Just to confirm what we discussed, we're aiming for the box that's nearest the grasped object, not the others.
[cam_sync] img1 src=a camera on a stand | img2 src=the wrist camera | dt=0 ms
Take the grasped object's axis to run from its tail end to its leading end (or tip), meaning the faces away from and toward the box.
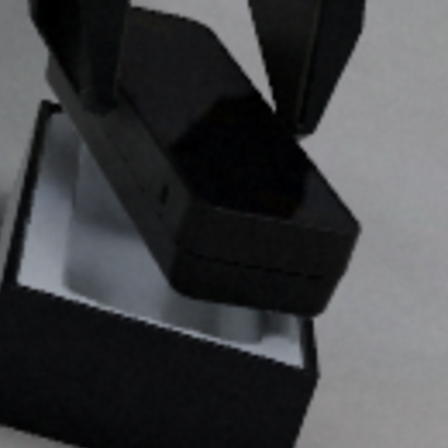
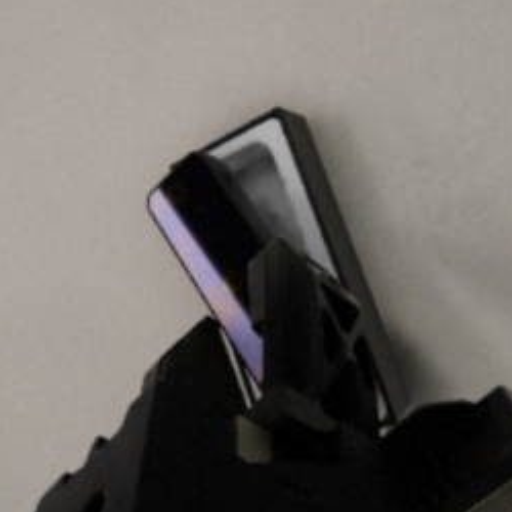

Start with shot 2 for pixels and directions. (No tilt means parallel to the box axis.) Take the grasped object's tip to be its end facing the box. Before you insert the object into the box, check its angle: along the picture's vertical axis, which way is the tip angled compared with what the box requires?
Down

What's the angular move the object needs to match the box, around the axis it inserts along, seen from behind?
18 degrees clockwise

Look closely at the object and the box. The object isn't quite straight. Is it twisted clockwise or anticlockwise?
anticlockwise

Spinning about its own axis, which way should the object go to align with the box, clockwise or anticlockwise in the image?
It should go clockwise.
